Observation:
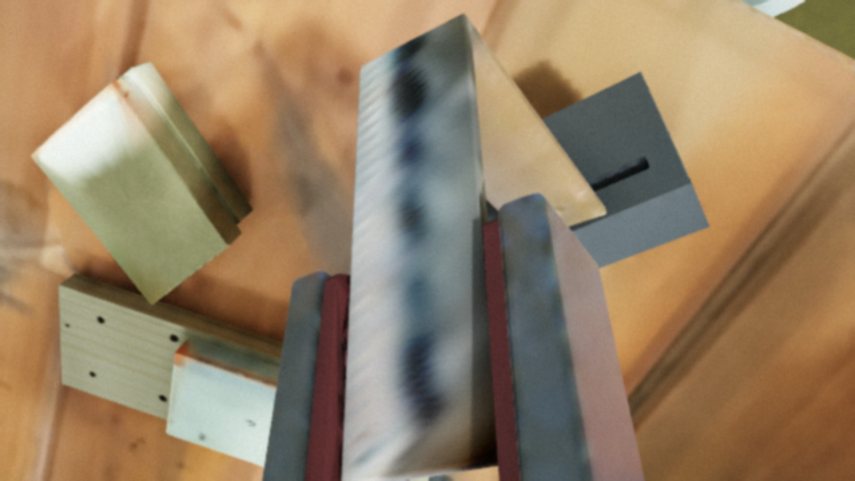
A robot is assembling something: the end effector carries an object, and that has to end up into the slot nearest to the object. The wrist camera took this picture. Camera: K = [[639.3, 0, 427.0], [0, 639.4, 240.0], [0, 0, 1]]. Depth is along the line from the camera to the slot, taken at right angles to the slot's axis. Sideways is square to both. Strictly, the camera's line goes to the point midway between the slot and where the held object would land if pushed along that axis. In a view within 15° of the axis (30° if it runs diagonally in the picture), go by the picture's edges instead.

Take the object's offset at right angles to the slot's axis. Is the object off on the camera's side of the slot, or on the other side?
the camera's side
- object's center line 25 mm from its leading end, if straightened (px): (520, 165)
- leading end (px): (565, 224)
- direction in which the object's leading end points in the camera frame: [0.53, 0.44, 0.73]
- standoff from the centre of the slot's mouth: 5.9 mm
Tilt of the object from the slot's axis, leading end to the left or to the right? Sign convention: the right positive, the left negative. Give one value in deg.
1
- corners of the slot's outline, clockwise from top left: (563, 190), (645, 155), (650, 167), (567, 203)
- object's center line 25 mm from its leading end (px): (517, 165)
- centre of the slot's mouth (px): (605, 179)
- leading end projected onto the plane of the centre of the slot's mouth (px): (574, 236)
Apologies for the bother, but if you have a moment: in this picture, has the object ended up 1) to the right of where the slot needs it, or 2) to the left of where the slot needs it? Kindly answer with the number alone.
2
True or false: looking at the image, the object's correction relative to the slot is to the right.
True
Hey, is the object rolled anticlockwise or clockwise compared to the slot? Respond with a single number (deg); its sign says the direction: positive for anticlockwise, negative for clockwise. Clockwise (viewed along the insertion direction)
-6
